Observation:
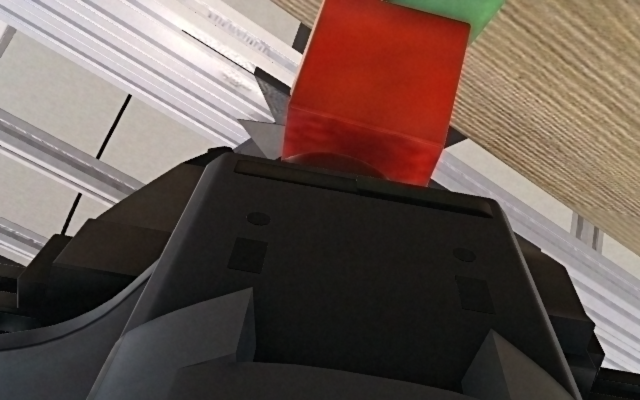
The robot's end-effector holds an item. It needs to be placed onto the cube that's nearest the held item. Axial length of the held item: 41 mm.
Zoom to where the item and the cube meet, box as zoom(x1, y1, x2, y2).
zoom(170, 10, 510, 350)
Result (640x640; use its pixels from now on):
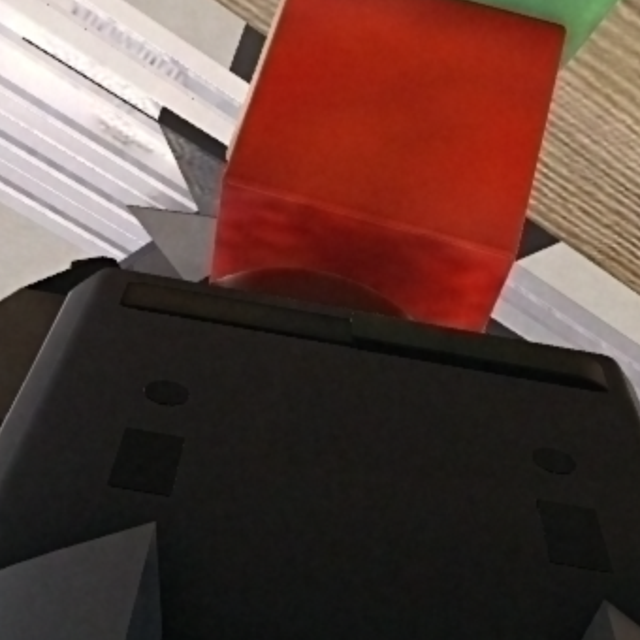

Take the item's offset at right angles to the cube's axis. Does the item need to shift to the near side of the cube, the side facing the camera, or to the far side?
near

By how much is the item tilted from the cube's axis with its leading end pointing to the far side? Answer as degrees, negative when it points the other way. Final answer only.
18.0

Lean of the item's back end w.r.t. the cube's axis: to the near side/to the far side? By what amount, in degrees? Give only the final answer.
18.0° to the near side

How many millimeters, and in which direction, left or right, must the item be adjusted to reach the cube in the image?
2.8 mm, right

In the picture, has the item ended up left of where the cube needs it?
Yes

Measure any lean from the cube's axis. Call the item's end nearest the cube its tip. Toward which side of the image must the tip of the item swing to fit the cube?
Right

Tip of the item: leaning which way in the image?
Left

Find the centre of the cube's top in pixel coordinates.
(347, 297)

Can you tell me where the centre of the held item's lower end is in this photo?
(297, 370)

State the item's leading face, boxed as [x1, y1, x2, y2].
[154, 259, 445, 465]

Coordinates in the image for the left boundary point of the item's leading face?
(154, 338)

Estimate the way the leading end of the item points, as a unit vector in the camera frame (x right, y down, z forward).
[0.12, -0.70, 0.70]

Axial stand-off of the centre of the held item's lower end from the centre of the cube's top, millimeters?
9.3 mm

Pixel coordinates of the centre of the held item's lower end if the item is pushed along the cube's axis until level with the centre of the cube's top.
(321, 292)

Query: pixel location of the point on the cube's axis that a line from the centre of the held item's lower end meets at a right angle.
(325, 375)
